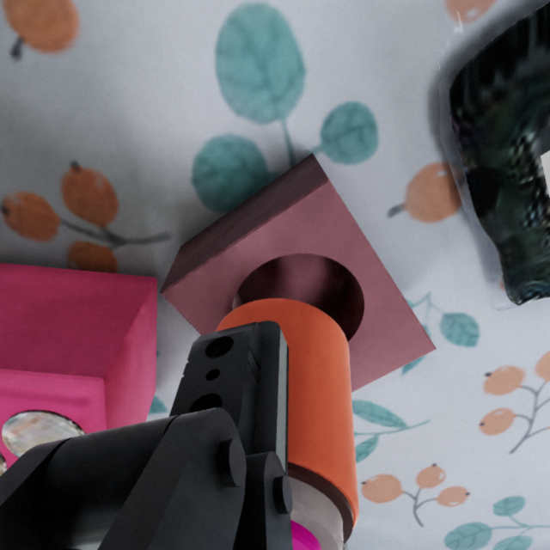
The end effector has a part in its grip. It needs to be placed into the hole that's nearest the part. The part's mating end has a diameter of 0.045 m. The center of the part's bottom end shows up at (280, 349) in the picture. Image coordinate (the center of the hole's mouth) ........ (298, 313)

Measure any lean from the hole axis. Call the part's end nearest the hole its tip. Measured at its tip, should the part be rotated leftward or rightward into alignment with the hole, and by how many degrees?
Leftward, 9°
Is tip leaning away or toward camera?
toward
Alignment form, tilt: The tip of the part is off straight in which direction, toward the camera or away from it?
The tip is off straight by 4° toward the camera.
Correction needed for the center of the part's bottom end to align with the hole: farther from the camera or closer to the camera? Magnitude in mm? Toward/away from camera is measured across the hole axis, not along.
7.0 mm closer
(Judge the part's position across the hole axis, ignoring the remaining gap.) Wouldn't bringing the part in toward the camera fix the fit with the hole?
Yes
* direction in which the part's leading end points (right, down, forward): [0.12, -0.54, 0.83]
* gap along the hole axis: 10.2 mm
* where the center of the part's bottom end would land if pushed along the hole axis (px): (279, 331)
